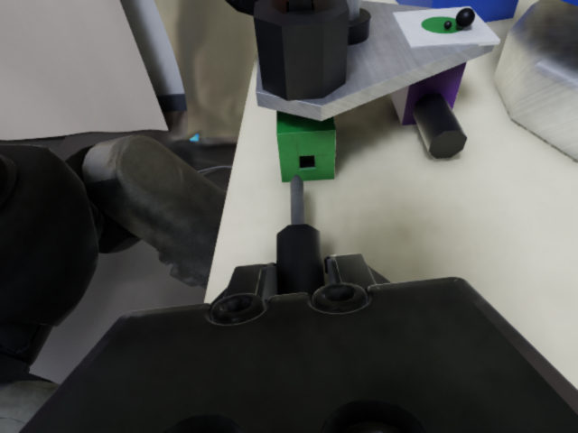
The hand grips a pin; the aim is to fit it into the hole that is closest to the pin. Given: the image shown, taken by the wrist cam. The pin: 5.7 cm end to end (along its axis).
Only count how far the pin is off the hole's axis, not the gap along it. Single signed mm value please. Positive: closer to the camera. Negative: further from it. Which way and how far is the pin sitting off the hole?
1.7
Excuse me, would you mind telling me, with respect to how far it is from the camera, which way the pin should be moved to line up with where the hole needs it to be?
Farther from the camera
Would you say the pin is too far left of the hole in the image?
Yes
